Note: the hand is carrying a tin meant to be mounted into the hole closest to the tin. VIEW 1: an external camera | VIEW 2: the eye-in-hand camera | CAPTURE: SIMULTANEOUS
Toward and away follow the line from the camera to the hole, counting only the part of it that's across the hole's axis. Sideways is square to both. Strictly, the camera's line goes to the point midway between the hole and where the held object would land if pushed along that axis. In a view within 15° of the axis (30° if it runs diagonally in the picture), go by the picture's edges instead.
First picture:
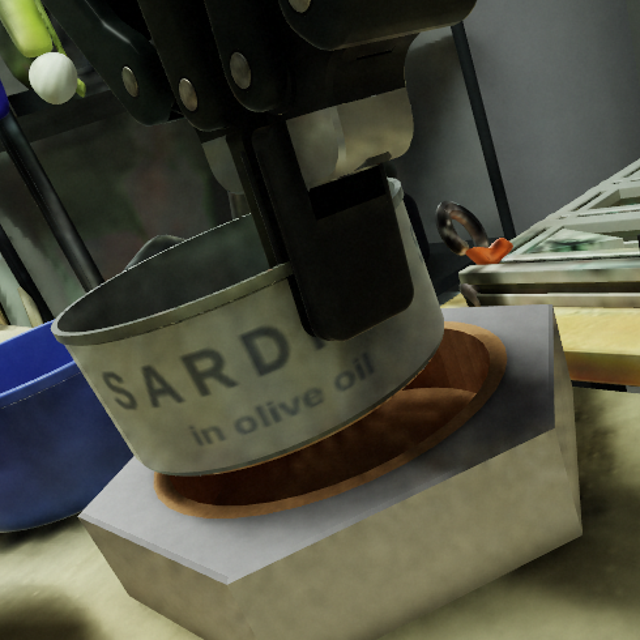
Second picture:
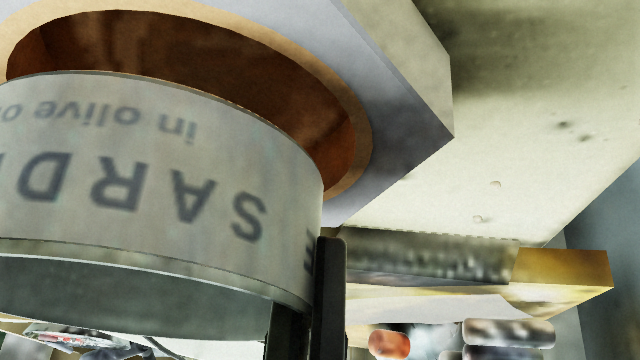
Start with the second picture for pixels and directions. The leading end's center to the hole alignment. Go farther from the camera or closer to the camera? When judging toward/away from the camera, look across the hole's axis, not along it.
Closer
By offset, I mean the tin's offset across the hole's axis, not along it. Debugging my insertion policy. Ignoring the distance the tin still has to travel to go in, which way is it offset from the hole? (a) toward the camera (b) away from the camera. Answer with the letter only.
b
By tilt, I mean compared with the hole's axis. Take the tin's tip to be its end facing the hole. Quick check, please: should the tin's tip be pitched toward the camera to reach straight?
No
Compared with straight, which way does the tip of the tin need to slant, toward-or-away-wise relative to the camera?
Away from the camera
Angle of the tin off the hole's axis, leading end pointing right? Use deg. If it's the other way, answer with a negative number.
-1
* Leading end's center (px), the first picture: x=291, y=379
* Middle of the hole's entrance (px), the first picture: x=327, y=402
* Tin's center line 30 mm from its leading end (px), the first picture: x=238, y=267
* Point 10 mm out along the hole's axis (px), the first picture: x=312, y=367
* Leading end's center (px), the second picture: x=163, y=171
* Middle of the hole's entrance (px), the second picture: x=192, y=139
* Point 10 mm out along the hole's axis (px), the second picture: x=183, y=173
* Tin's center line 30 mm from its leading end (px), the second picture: x=135, y=289
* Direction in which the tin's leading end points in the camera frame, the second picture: [0.07, -0.90, 0.44]
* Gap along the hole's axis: 7.8 mm
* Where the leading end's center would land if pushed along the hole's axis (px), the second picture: x=170, y=145
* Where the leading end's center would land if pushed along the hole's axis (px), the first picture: x=302, y=406
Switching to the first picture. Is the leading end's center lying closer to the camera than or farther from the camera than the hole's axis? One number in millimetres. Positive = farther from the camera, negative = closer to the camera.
+4.2
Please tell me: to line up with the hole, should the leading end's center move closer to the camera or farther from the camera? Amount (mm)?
Closer, 4.2 mm
